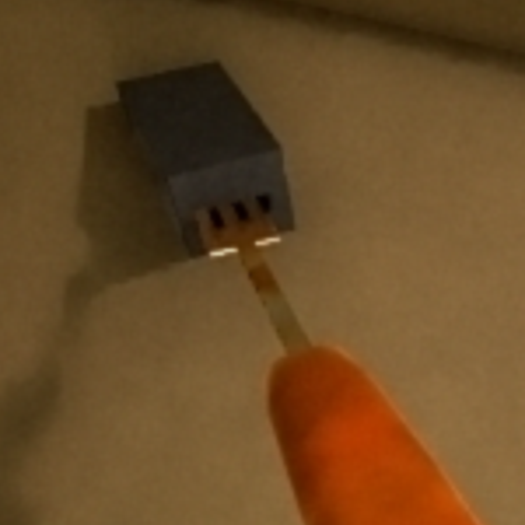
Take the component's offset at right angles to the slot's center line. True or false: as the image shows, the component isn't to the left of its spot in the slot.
False

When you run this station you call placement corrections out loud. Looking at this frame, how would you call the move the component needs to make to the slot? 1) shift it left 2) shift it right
2

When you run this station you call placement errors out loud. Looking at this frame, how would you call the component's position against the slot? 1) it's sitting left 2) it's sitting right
1

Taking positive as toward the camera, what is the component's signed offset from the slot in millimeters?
+11.5 mm

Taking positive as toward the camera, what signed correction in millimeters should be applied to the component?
-11.5 mm

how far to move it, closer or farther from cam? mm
farther, 11.5 mm

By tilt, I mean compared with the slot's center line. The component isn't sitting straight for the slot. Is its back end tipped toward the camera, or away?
Toward

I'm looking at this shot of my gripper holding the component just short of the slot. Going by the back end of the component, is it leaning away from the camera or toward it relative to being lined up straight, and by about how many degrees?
Toward the camera, 14°
